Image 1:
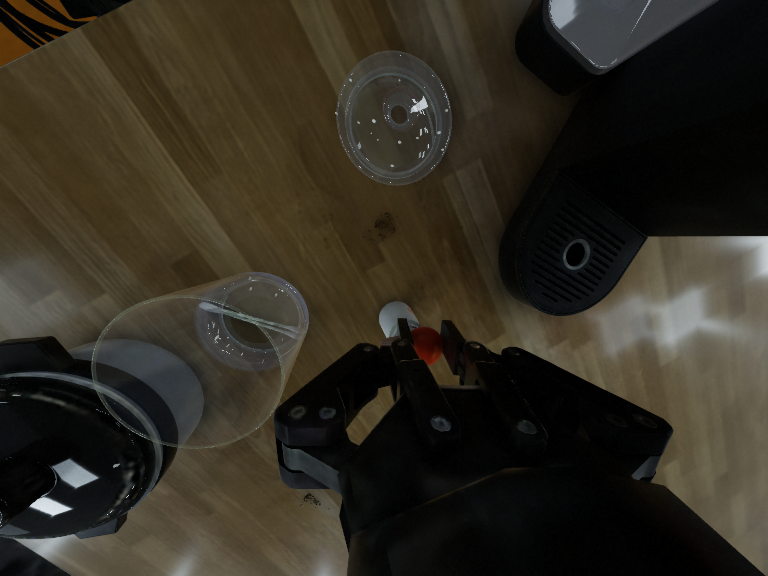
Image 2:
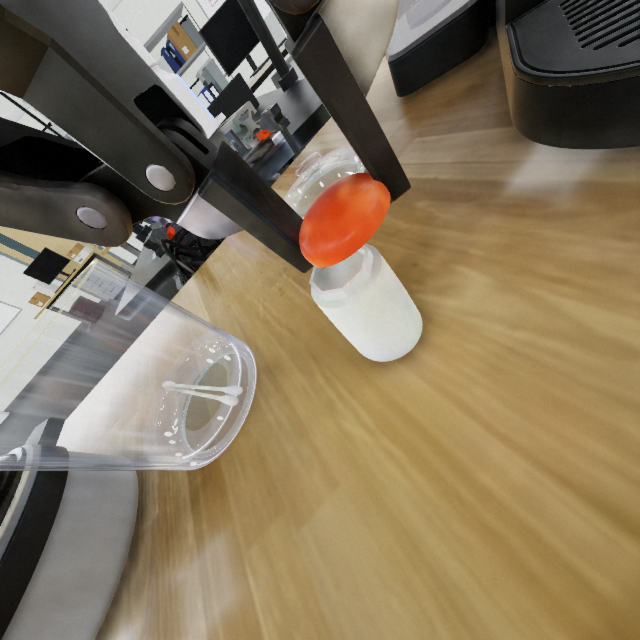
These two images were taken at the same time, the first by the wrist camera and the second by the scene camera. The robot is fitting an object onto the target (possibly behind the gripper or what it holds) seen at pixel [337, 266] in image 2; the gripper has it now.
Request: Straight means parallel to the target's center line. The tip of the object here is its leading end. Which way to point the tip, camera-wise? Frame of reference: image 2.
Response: Away from the camera.

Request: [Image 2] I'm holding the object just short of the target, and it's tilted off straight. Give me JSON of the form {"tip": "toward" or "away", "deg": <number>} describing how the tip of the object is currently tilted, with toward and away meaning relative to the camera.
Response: {"tip": "toward", "deg": 6}

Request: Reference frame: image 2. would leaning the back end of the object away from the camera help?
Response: no

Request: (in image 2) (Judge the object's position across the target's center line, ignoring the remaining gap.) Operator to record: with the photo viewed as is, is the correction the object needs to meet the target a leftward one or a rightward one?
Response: Leftward

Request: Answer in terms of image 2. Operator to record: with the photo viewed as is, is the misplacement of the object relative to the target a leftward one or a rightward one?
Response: Rightward

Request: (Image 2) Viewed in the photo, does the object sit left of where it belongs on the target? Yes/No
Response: No

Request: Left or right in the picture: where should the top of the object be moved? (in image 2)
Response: Right

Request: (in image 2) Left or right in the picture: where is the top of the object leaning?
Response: Left
